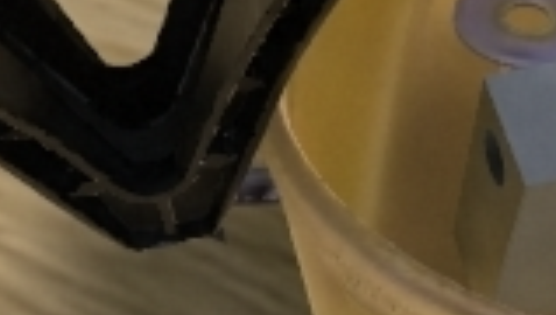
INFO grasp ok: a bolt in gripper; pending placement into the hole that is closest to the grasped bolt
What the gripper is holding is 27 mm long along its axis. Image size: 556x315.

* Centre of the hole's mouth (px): (494, 157)
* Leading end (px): (285, 184)
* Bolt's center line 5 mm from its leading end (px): (251, 186)
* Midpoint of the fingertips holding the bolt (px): (163, 193)
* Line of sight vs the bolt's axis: 76°
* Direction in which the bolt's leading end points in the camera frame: [0.95, -0.01, 0.30]
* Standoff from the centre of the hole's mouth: 30.0 mm
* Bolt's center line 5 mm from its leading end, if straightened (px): (251, 191)
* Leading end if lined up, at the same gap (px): (290, 198)
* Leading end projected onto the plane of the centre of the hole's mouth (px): (484, 145)
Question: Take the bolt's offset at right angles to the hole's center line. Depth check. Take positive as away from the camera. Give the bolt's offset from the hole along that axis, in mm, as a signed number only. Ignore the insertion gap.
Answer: +3.8
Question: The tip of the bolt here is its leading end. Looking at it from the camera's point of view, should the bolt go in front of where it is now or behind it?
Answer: front
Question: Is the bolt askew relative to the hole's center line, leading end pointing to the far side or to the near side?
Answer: Far side
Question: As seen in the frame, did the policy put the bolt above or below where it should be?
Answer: Above
